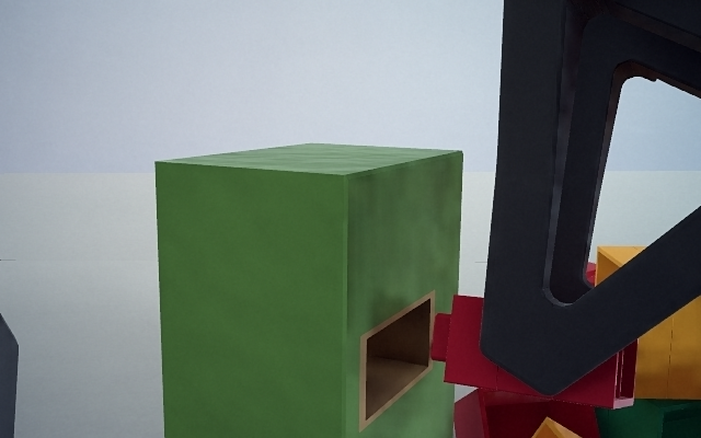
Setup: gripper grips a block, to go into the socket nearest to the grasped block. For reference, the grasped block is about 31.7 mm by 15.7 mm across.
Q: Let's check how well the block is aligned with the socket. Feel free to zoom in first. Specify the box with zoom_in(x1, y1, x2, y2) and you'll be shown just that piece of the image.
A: zoom_in(321, 58, 701, 438)
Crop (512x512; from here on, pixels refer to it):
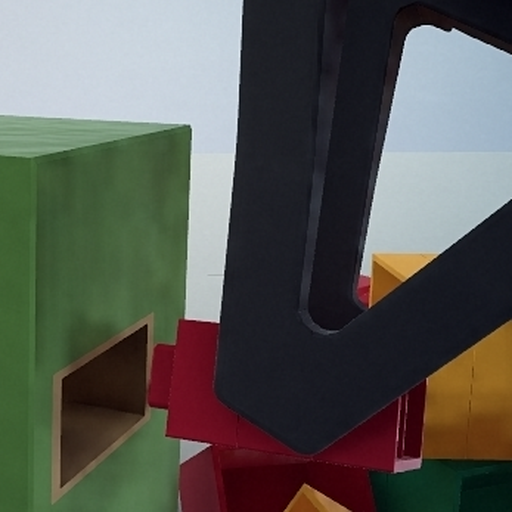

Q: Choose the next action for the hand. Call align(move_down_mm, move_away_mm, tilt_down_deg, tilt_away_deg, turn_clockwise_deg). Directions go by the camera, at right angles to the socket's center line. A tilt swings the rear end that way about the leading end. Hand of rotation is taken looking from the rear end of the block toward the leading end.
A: align(4.8, 2.4, 2, 0, -20)

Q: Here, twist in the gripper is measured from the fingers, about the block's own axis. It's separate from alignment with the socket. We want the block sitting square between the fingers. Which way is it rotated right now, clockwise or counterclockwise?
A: Right now it's rotated clockwise, by 11°.

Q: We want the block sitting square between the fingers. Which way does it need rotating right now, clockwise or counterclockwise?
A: It needs rotating counterclockwise, by 11°.

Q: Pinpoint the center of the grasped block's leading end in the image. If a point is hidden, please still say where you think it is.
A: [177, 379]

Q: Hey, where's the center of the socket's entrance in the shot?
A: [107, 399]

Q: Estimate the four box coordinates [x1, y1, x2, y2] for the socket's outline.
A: [59, 322, 148, 489]

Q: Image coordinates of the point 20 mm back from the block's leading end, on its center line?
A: [313, 397]

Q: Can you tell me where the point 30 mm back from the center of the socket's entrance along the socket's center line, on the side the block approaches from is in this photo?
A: [301, 436]

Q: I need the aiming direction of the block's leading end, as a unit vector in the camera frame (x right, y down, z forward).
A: [-0.89, -0.05, 0.45]

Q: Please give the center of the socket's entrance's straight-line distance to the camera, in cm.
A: 15.9 cm

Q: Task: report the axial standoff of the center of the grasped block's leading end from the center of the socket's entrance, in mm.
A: 11.4

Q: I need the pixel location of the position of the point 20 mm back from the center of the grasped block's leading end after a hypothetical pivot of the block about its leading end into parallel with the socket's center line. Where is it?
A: [312, 403]

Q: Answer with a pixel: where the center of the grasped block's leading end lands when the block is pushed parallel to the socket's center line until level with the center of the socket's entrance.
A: [106, 367]
